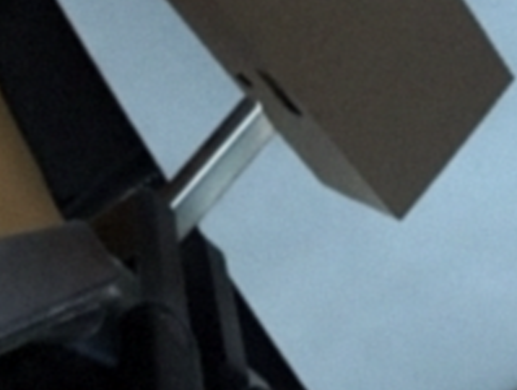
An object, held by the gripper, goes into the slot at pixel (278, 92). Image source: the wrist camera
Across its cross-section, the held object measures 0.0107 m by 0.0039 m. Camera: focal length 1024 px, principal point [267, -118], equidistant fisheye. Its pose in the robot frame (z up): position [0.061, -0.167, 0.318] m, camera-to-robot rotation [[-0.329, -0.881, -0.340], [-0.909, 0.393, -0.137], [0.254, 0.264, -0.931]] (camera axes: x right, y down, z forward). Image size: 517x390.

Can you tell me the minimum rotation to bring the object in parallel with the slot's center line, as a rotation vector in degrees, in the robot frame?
[-1, 0, -1]
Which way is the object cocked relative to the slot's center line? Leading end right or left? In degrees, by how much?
2° left
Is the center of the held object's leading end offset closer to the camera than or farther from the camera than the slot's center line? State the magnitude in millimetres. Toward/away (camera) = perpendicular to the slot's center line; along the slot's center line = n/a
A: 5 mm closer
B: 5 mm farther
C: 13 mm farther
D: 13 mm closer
A
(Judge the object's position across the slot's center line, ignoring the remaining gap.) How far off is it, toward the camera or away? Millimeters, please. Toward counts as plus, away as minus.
+5 mm
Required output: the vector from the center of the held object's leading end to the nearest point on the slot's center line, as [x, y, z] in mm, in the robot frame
[-2.7, 0.8, -3.9]
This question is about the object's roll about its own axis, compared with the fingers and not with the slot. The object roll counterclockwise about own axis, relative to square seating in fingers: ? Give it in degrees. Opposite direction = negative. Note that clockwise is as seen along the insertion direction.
-26
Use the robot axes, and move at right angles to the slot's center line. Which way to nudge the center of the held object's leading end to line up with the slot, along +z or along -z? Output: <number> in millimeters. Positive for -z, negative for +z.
4
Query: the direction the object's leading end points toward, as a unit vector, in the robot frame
[0.25, -0.89, -0.37]
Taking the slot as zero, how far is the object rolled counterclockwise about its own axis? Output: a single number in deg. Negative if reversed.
-21
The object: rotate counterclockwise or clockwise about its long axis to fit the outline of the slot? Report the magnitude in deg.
21° counterclockwise
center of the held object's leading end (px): [262, 111]
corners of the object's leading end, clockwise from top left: [245, 91], [260, 100], [279, 131], [265, 122]
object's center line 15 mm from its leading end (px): [209, 172]
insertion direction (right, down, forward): [0.65, -0.66, 0.38]
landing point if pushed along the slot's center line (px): [283, 88]
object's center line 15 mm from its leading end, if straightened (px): [207, 171]
